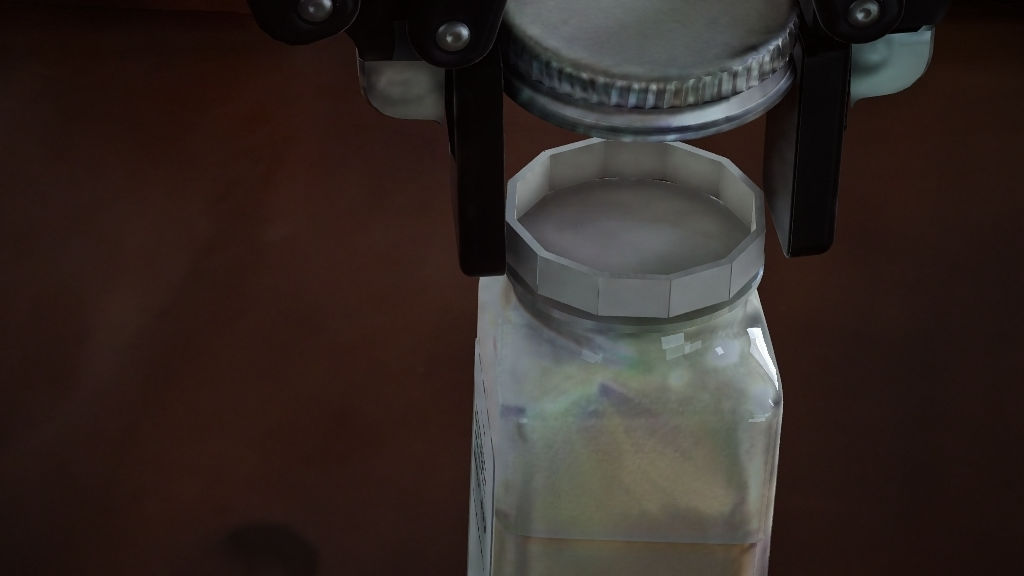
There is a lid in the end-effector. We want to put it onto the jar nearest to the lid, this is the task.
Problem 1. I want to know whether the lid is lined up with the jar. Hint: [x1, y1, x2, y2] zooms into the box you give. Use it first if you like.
[290, 0, 850, 560]
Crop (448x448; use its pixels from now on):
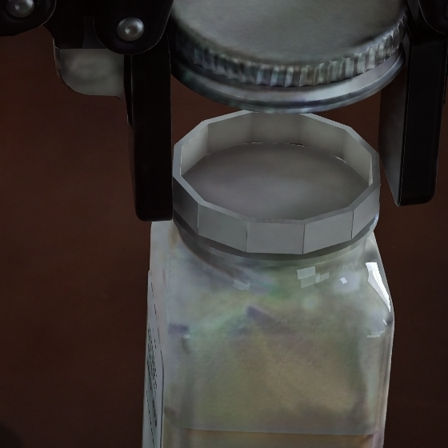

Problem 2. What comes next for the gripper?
Tilt the lid's upper end 4° away from the viewer, pivoting on its leading end. Then push it straight on.
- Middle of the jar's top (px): (276, 164)
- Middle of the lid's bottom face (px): (281, 41)
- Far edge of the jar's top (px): (279, 107)
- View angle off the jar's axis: 57°
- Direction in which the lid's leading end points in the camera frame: [-0.02, 0.77, 0.63]
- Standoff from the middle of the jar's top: 25.9 mm
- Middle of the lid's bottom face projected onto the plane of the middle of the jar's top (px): (274, 164)
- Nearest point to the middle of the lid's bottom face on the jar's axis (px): (283, 40)
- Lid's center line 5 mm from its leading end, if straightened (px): (282, 16)
